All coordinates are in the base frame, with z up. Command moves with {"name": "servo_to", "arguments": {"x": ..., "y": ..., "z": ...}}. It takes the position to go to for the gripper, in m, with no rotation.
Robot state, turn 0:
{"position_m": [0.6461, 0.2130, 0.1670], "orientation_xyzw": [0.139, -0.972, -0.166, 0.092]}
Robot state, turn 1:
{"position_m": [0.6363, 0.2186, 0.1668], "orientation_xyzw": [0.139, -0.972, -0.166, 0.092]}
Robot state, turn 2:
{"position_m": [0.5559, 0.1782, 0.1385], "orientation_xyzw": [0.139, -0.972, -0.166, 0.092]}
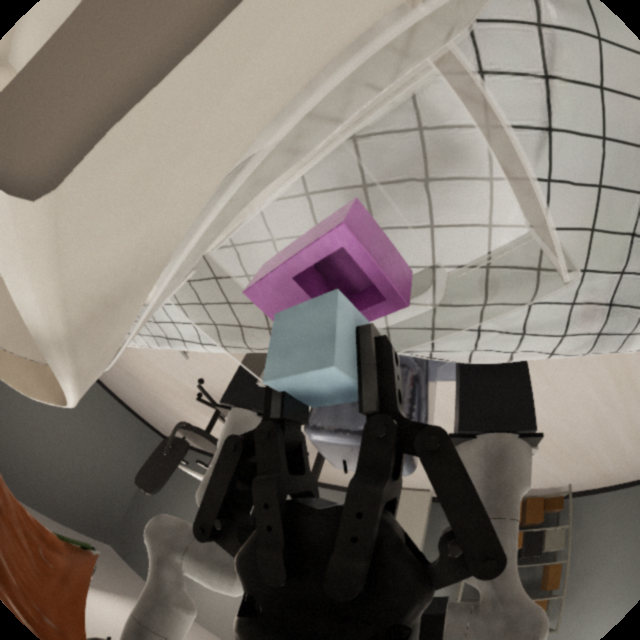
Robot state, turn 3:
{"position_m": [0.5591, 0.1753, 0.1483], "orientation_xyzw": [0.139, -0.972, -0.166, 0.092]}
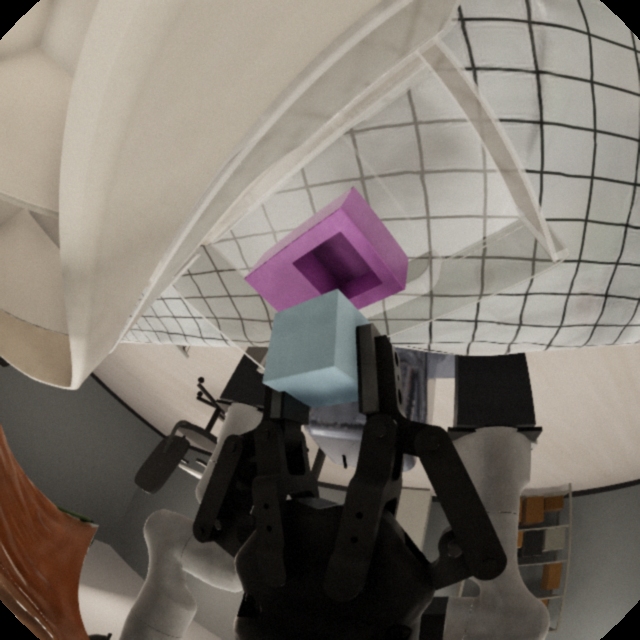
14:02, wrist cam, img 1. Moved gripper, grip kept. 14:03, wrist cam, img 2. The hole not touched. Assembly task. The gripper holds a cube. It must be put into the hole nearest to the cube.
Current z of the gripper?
0.1483 m
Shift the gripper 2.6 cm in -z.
{"name": "servo_to", "arguments": {"x": 0.5591, "y": 0.1753, "z": 0.1223}}
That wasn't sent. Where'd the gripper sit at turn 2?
[0.5559, 0.1782, 0.1385]
